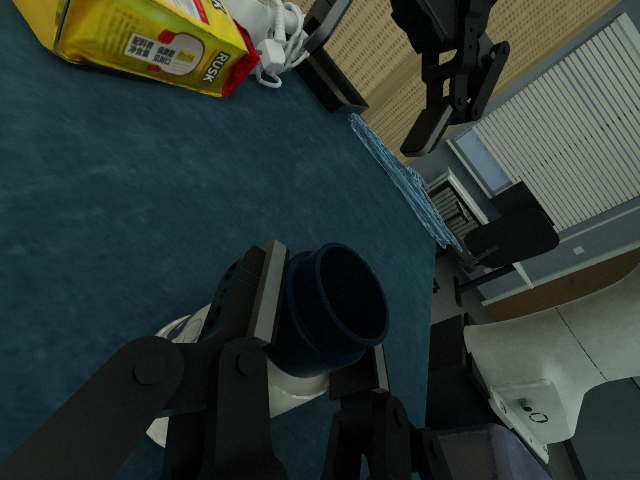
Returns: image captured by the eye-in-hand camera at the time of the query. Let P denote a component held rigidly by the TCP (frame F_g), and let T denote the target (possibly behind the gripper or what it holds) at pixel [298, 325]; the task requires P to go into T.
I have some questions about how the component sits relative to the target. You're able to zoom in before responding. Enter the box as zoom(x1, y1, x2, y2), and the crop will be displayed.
zoom(160, 210, 400, 450)
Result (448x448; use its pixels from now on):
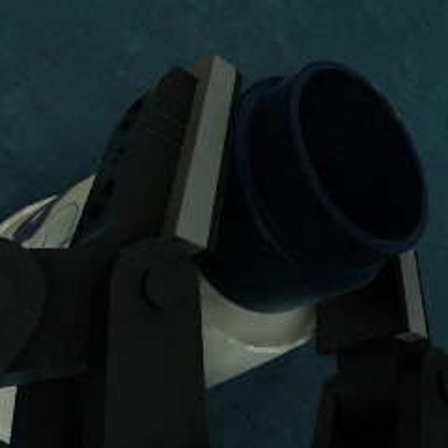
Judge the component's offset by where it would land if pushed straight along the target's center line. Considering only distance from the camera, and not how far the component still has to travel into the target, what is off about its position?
It is too close to the camera
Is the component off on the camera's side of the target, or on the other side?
the camera's side
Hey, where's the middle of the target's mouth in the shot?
(259, 216)
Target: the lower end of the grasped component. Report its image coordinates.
(253, 206)
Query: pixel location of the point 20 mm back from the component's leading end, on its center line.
(321, 171)
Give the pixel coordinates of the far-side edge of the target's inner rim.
(321, 181)
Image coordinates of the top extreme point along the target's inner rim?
(209, 113)
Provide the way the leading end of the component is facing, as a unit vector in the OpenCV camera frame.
[-0.68, 0.49, 0.54]
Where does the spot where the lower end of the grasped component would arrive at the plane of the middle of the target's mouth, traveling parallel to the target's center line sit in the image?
(238, 215)
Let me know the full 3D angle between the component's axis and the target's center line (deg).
1.0
